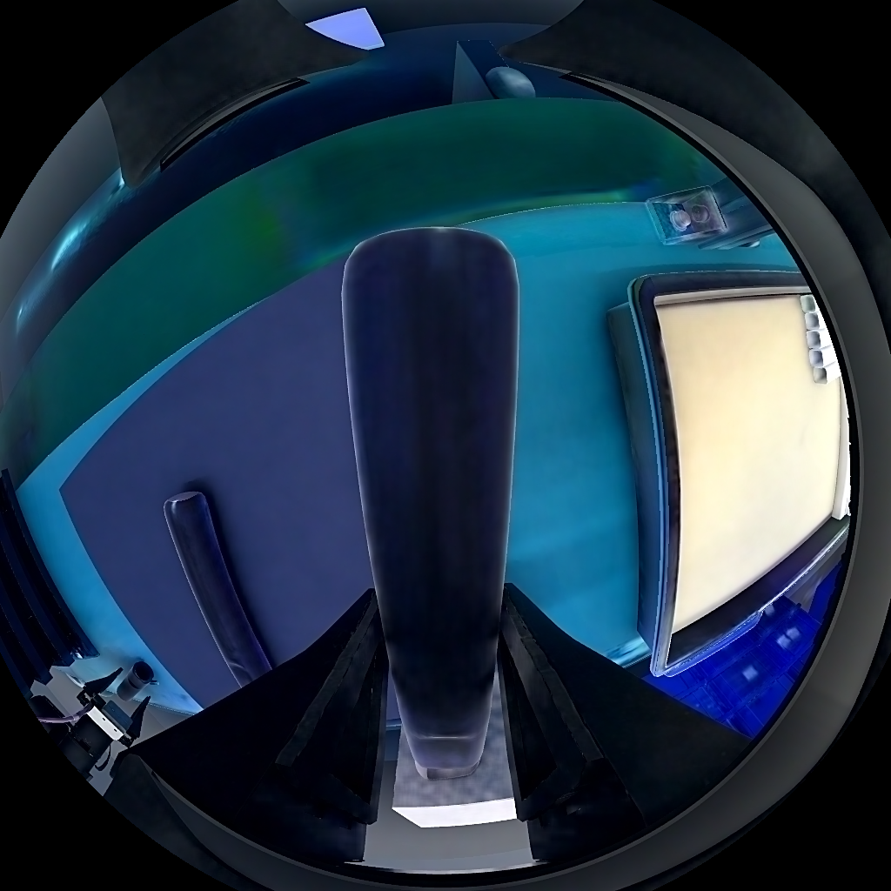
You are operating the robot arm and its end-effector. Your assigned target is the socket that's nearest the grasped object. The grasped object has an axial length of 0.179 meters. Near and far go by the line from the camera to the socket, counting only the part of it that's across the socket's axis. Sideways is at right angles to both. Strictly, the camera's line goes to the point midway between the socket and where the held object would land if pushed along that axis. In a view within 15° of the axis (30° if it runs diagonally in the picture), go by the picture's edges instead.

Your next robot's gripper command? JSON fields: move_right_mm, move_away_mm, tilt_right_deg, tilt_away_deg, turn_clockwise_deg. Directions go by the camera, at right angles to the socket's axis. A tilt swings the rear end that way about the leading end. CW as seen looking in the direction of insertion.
{"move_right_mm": -3.0, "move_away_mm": 4.8, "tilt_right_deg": -10, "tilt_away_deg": 13, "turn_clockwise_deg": 0}
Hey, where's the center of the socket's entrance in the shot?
[447, 754]
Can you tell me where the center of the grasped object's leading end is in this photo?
[446, 743]
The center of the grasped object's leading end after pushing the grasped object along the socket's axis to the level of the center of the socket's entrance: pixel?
[457, 758]
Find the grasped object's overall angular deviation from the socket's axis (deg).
16 deg
